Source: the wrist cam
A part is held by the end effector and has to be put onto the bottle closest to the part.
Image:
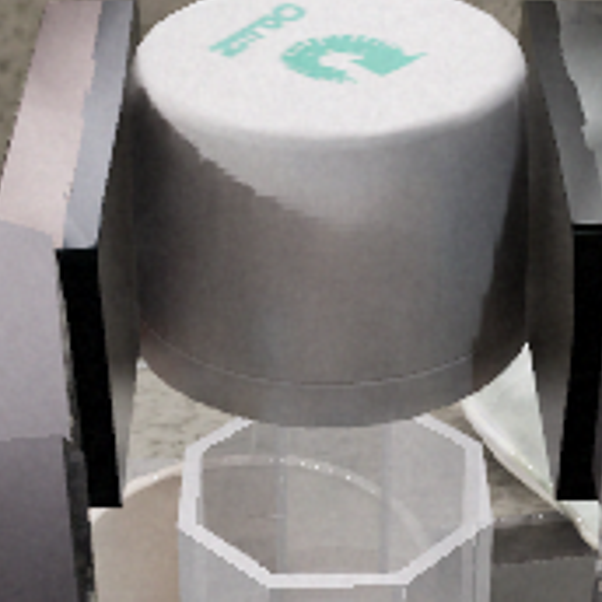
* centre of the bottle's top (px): (335, 484)
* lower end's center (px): (330, 309)
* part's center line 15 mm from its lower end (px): (329, 144)
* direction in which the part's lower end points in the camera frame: [-0.01, 0.91, 0.42]
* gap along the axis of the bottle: 15.4 mm
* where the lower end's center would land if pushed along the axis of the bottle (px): (330, 466)

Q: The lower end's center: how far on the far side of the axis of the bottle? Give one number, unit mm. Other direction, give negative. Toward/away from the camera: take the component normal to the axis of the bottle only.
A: 2.5
